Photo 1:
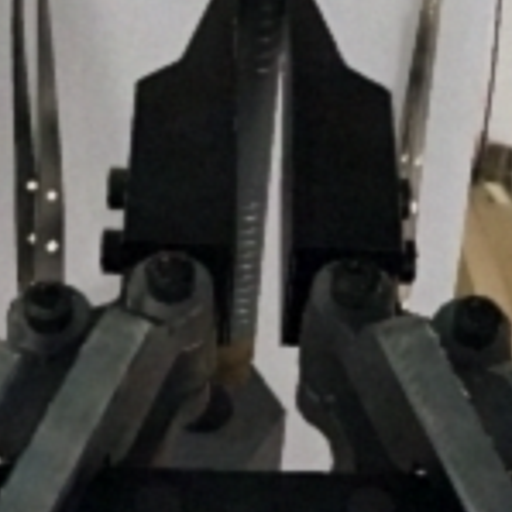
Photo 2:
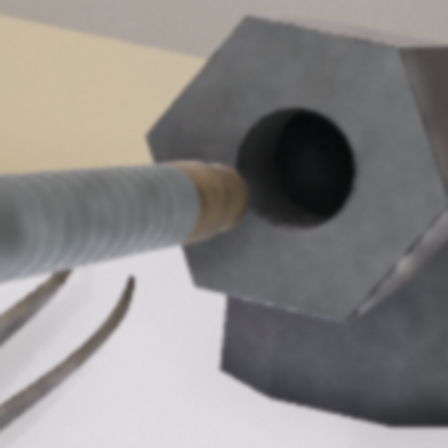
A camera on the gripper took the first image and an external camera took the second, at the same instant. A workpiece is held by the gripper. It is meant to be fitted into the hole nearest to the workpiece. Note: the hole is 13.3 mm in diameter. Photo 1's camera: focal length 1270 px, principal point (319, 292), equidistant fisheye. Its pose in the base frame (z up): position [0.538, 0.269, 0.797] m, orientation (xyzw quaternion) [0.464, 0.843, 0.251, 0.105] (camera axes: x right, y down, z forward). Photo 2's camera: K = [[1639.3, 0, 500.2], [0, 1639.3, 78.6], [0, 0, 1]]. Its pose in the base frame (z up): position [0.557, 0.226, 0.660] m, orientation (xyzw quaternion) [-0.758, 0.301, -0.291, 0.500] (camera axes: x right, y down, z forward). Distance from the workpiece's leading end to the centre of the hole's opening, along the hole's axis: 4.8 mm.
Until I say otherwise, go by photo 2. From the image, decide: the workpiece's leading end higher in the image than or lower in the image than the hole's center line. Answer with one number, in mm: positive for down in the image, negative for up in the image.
1
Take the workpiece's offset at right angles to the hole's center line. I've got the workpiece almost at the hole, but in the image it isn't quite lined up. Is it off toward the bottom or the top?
bottom
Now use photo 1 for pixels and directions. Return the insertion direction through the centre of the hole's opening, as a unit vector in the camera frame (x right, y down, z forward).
[-0.09, 0.67, 0.74]
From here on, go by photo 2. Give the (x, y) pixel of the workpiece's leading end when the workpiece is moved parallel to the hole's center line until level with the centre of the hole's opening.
(234, 193)
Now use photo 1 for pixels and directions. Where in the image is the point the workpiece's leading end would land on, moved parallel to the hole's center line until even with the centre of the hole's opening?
(231, 392)
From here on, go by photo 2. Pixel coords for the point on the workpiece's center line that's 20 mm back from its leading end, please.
(151, 207)
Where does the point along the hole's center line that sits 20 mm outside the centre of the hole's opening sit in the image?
(237, 184)
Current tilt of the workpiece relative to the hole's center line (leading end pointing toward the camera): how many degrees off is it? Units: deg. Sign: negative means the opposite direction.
-1
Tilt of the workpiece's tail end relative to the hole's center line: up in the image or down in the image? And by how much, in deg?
2° up
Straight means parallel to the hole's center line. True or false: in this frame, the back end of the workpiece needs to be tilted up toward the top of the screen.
False
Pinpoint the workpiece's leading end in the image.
(219, 197)
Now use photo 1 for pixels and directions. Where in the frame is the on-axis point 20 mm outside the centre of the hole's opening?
(202, 344)
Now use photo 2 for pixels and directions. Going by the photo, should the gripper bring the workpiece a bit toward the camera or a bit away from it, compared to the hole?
A bit toward the camera, 7 mm.
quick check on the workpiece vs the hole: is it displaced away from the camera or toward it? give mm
away from the camera, 7 mm
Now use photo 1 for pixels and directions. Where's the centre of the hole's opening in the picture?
(200, 406)
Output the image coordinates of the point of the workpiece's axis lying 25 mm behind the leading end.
(237, 299)
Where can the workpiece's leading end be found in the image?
(232, 377)
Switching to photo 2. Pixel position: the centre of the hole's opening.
(295, 169)
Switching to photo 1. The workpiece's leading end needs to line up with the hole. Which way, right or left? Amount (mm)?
6 mm left
